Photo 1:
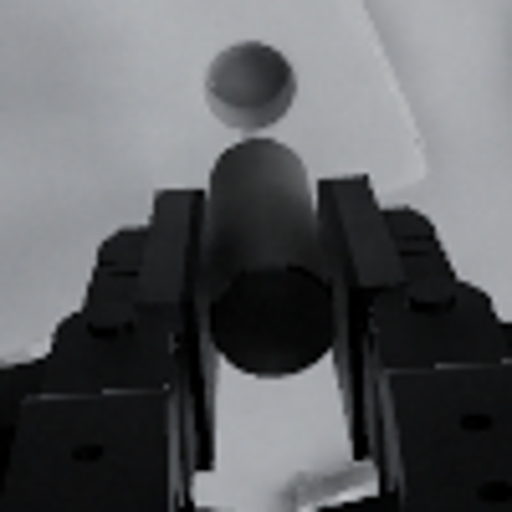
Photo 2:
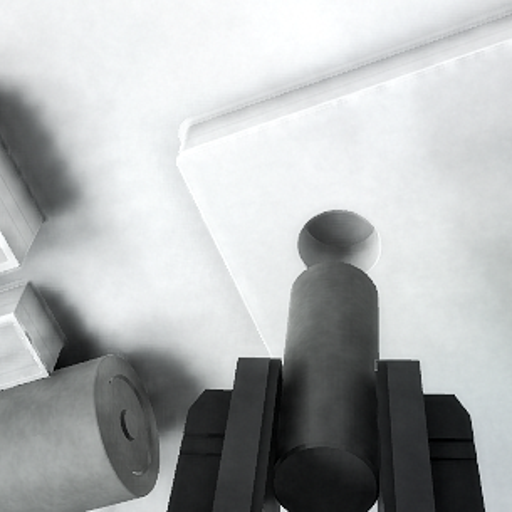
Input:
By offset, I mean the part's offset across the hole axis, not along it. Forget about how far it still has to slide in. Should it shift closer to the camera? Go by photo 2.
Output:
No
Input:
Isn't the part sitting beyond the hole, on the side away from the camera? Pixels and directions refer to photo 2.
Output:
No
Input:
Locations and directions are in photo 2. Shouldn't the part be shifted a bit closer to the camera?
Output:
No
